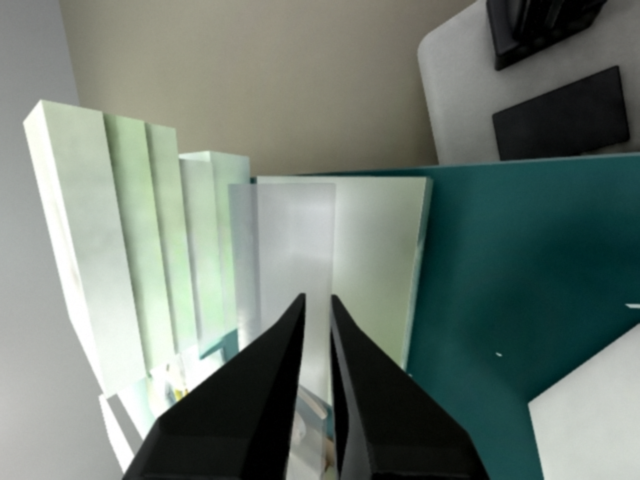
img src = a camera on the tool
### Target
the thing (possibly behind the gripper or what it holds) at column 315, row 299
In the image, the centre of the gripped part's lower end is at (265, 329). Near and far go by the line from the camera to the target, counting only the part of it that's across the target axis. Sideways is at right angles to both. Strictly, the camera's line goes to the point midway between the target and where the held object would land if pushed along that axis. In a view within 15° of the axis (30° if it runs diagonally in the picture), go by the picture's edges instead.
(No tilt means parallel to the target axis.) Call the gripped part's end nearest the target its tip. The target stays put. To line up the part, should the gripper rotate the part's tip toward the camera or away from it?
Rotate the tip 15° away from the camera.

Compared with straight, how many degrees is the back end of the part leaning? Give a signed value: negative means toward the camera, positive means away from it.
+15°

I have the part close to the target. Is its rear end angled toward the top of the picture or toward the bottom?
Top

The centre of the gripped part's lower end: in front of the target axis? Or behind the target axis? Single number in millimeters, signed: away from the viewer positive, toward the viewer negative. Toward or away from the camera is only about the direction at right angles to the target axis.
14

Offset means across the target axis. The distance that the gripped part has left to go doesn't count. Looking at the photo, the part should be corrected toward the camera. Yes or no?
Yes
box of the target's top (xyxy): [253, 175, 430, 451]
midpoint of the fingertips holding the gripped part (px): (317, 303)
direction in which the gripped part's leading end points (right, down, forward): [0.83, -0.11, 0.55]
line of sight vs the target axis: 45 degrees
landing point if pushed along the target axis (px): (305, 303)
